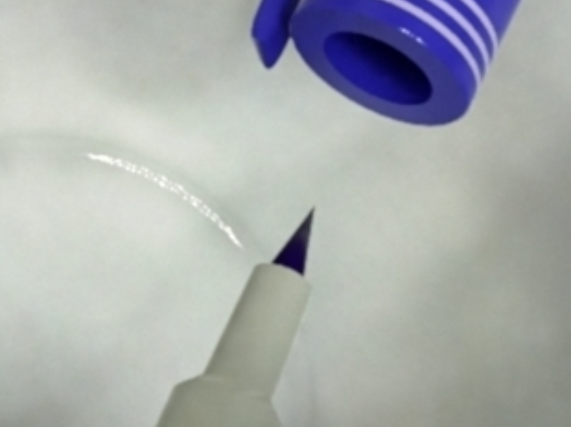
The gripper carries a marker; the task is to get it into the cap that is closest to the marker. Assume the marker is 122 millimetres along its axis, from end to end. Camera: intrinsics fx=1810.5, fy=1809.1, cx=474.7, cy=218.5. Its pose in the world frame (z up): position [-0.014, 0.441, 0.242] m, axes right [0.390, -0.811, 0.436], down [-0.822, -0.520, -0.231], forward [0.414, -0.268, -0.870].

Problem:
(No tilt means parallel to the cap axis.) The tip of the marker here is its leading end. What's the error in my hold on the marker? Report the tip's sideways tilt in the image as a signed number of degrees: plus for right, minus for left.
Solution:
-4.4°
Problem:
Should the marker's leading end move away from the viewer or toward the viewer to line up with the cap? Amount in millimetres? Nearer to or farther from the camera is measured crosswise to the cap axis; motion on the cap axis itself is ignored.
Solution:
Toward, 2 mm
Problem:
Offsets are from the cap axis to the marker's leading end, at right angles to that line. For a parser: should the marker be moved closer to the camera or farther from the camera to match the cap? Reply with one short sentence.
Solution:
It should be moved closer to the camera.
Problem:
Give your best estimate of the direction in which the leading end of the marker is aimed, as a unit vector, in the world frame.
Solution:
[1.00, 0.06, -0.08]
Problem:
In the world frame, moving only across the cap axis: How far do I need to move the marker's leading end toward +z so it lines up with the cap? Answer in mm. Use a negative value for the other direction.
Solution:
+1
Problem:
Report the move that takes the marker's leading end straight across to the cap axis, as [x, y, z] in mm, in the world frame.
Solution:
[0.0, 1.0, 1.4]
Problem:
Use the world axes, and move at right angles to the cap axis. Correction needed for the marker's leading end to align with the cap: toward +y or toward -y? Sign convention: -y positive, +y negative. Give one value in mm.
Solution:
-1
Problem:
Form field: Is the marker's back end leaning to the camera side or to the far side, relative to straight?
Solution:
The back end leans 5.1° to the camera side.
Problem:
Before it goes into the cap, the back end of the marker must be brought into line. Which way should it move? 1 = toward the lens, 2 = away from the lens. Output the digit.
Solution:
2
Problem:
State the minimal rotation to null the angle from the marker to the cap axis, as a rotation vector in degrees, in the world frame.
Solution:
[0, -6, -3]
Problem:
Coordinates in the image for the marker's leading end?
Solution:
(314, 205)
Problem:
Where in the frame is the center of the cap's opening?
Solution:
(377, 69)
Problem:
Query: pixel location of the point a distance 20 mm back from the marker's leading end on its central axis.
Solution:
(232, 401)
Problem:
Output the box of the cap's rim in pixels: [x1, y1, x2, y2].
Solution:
[323, 31, 432, 105]
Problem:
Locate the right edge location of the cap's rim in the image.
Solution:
(430, 97)
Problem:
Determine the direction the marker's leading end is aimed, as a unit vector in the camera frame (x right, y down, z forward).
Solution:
[0.31, -0.83, 0.47]
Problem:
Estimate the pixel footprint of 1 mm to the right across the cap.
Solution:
11.0
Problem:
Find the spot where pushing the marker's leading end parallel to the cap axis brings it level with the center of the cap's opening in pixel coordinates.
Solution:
(381, 79)
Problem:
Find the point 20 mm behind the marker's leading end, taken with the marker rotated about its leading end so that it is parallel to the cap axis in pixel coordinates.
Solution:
(212, 399)
